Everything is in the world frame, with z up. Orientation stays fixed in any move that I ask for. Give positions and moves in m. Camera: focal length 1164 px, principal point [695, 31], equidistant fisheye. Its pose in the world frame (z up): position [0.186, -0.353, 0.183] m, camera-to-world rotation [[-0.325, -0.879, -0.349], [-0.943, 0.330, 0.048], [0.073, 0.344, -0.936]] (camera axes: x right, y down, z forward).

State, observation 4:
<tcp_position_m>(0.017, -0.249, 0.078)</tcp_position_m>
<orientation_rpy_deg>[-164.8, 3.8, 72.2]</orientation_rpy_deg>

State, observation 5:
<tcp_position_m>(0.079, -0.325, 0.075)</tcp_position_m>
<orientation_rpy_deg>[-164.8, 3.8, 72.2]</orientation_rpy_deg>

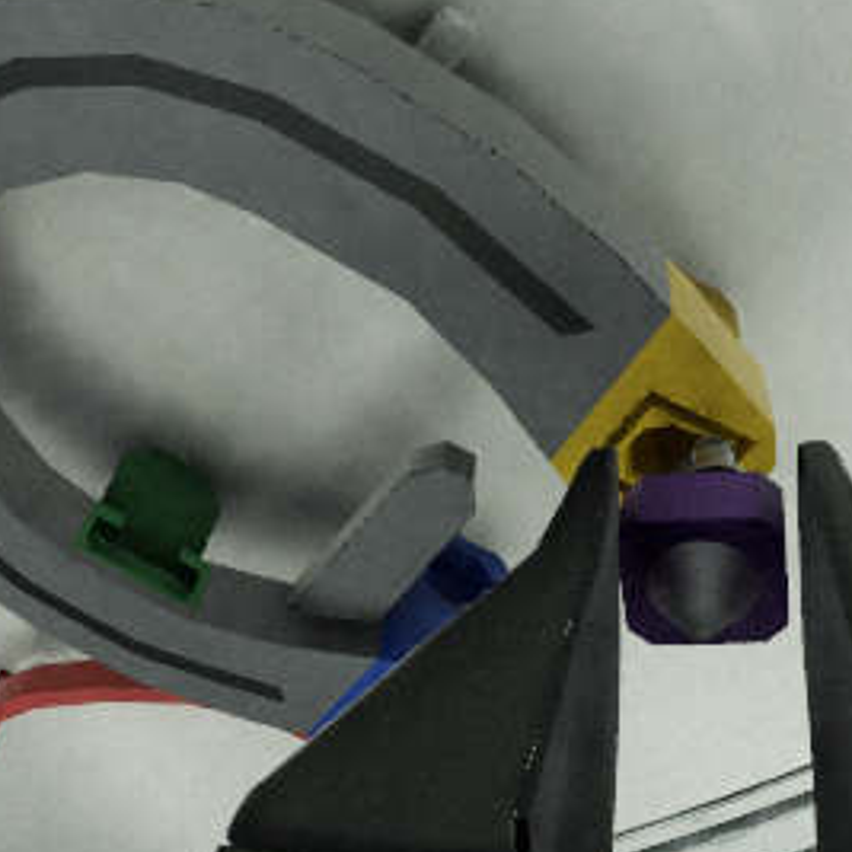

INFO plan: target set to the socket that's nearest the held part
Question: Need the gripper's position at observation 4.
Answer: (0.017, -0.249, 0.078)
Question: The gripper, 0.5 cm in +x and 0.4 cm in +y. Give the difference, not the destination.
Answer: (0.005, 0.004, 0.000)
